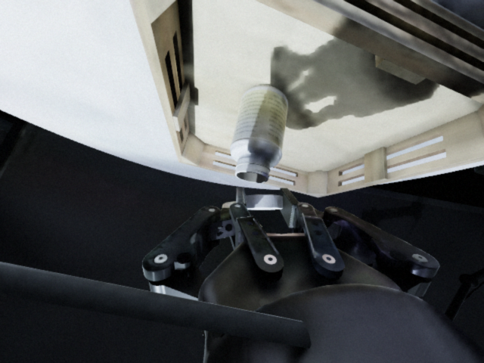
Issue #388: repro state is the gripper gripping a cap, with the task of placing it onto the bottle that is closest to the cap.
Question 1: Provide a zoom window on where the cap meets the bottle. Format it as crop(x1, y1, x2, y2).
crop(200, 140, 320, 260)
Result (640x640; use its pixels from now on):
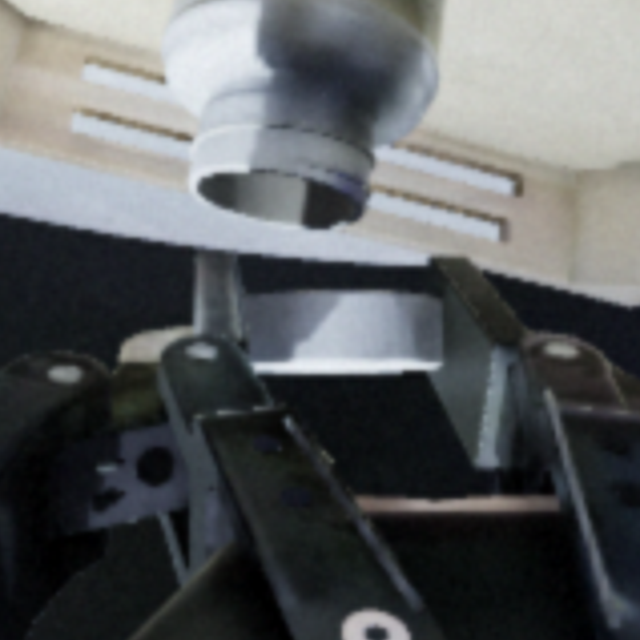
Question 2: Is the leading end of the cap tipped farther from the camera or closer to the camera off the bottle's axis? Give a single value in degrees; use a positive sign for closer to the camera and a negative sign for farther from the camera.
5
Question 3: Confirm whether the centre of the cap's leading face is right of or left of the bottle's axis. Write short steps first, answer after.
Leading end at (331, 304), bottle at (275, 200)
Gap along the axis ≈ 19.5 mm
Pushed straight on, it lands at (346, 204)
Its miss has a component of 70.8 px right
Scale that way ≈ 5.24 px/mm
Offset = 70.8 / 5.24 = 13.5 mm
Answer: right
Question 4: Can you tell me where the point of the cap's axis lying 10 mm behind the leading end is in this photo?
(332, 359)
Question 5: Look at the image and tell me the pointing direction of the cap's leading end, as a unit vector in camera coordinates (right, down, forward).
[0.00, -0.98, 0.20]
